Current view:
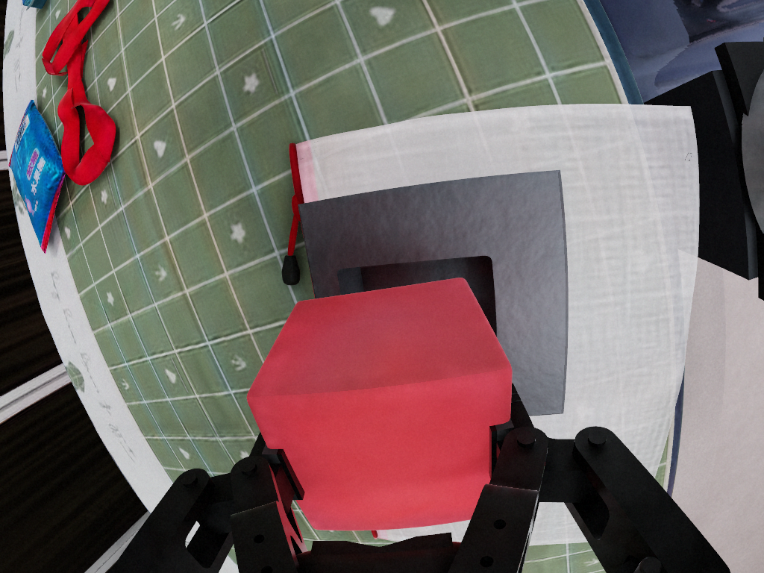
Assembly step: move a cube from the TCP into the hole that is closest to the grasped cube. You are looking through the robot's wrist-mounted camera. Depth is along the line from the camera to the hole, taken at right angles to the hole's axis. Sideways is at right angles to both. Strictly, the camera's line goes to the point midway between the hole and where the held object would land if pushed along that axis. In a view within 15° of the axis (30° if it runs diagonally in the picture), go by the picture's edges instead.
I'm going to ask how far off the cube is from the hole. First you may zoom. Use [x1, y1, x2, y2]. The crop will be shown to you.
[220, 223, 570, 573]
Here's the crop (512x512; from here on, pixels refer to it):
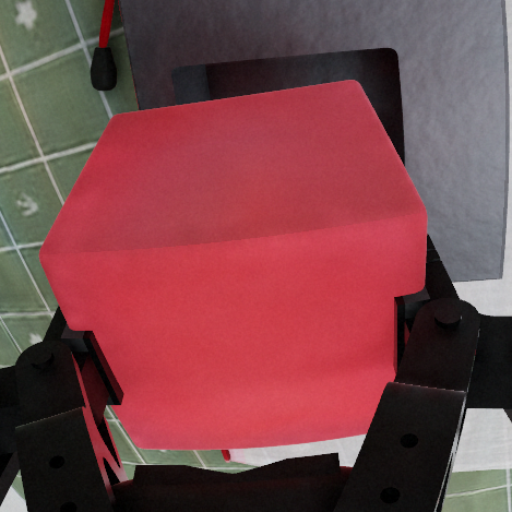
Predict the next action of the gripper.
Tilt the cube's tail end 15° to the left, pivoting on its leading end. Move the cube 7 mm to the right and 5 mm nearer to the camera. Then guide it straight in.
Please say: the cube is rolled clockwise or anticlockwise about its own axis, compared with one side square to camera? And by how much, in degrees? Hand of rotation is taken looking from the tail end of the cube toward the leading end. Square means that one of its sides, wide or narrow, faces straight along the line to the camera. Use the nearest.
anticlockwise, 8°
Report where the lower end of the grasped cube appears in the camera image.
[250, 198]
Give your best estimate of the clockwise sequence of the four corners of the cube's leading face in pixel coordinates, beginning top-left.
[110, 112], [357, 76], [369, 265], [164, 290]
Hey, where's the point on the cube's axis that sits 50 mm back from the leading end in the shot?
[251, 313]
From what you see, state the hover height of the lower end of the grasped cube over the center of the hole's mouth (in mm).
26 mm
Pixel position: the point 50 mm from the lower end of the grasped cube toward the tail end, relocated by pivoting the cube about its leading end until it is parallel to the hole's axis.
[198, 292]
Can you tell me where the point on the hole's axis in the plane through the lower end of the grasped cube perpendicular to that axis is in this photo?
[277, 197]
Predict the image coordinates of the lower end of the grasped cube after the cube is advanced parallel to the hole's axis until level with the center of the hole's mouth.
[268, 165]
